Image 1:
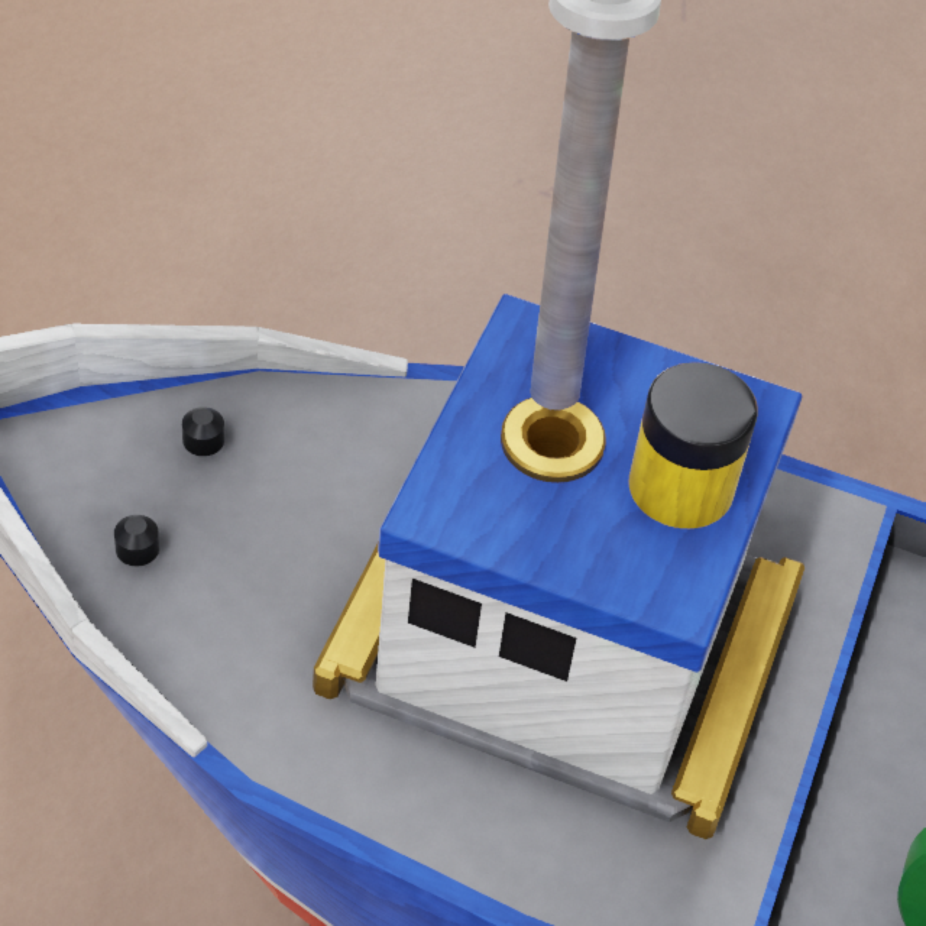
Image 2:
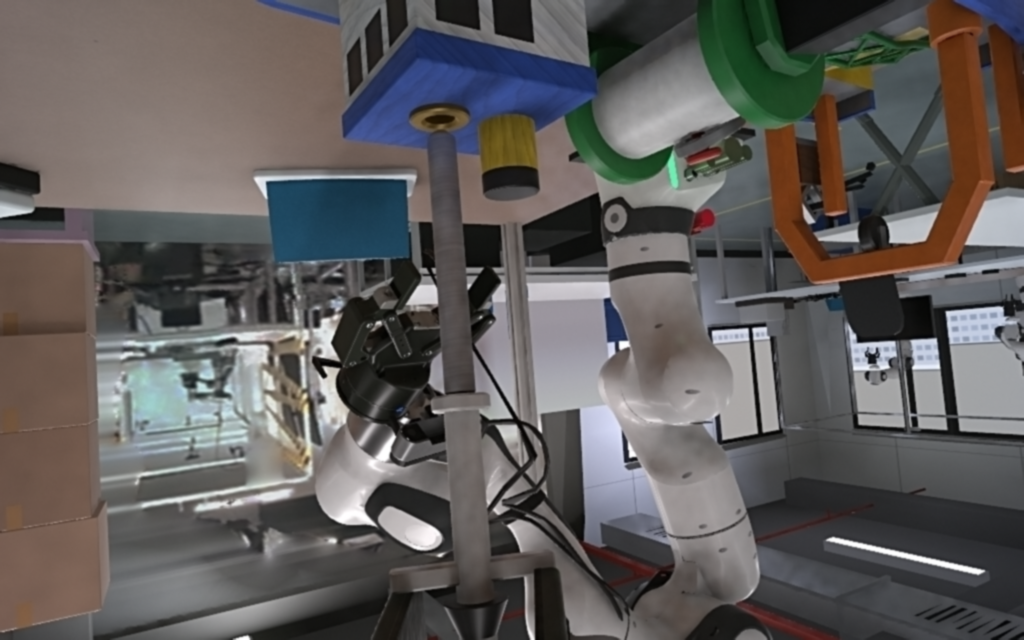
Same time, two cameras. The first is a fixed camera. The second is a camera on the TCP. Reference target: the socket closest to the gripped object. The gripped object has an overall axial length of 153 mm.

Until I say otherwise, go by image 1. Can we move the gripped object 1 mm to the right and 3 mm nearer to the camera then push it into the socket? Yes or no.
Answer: No. Swing the gripped object's rear end 7 degrees nearer to the camera, pivoting on its leading end. Then make that move, and push it straight in.
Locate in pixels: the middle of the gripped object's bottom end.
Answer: (553, 400)
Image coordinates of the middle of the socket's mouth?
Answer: (553, 433)
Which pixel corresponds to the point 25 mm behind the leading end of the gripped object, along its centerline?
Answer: (569, 280)
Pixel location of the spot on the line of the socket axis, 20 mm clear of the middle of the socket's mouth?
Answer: (568, 351)
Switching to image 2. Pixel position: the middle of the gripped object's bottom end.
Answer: (440, 133)
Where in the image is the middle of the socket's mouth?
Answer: (440, 122)
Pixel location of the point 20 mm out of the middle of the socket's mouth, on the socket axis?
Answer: (445, 192)
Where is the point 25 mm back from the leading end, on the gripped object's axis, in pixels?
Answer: (447, 219)
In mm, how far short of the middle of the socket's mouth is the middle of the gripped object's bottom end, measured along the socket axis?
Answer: 4 mm
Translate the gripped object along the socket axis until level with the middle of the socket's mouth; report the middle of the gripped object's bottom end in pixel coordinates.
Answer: (439, 117)
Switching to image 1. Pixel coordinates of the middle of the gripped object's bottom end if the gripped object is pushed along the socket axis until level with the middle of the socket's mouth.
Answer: (550, 418)
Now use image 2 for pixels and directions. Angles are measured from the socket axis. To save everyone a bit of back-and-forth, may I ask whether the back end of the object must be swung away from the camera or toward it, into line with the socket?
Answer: Away
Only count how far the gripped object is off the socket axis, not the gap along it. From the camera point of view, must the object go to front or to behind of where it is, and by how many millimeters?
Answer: To behind, 3 mm
